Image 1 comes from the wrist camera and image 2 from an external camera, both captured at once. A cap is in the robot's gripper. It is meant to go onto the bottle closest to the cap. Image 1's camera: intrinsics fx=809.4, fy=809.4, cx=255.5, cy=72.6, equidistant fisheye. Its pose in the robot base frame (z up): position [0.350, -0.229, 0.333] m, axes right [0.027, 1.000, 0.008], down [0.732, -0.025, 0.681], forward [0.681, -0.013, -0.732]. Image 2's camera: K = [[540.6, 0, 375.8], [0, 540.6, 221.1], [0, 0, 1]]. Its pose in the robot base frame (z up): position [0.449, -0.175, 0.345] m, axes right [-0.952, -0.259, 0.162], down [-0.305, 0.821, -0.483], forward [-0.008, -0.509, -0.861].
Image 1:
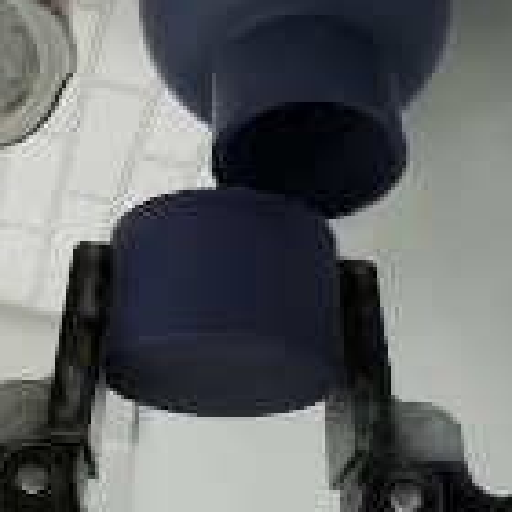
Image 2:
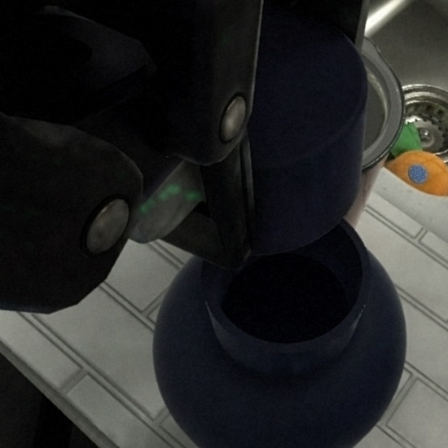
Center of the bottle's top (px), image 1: (309, 164)
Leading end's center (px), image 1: (224, 246)
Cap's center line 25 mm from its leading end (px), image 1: (219, 371)
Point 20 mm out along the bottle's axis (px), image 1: (315, 254)
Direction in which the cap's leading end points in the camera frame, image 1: [0.01, -0.75, 0.66]
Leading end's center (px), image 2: (263, 171)
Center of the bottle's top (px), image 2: (288, 270)
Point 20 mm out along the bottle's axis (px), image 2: (291, 226)
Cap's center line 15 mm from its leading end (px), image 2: (255, 124)
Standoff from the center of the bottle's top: 10 mm
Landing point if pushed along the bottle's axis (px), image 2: (264, 194)
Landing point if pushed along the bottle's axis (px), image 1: (225, 205)

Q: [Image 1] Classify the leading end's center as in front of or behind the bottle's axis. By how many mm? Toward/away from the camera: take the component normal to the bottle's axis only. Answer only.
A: Behind, 12 mm

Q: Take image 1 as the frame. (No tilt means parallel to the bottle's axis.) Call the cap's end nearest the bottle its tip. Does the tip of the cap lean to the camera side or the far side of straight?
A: It leans to the camera side, by 6°.

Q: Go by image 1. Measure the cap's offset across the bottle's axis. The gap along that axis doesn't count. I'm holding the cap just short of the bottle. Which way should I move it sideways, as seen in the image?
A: Right.
